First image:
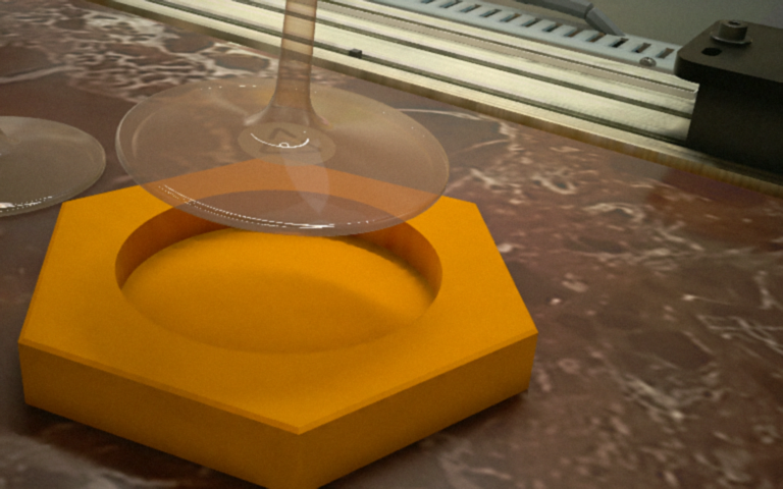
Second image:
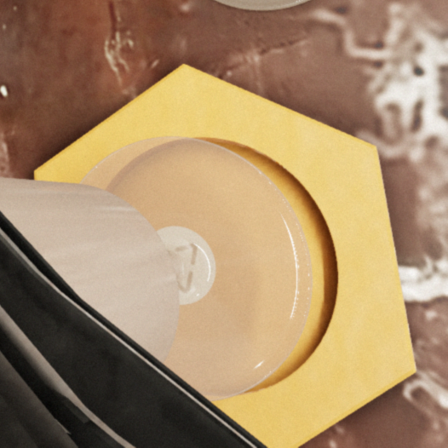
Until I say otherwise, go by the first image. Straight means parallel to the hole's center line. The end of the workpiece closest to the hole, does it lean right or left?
It leans left.
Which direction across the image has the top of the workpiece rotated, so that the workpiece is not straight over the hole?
Right
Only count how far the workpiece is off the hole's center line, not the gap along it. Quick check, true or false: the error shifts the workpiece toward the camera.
True
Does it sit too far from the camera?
No.
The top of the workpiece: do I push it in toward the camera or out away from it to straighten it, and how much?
Out away from the camera, 3 degrees
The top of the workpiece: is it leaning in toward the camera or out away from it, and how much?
In toward the camera, 3 degrees
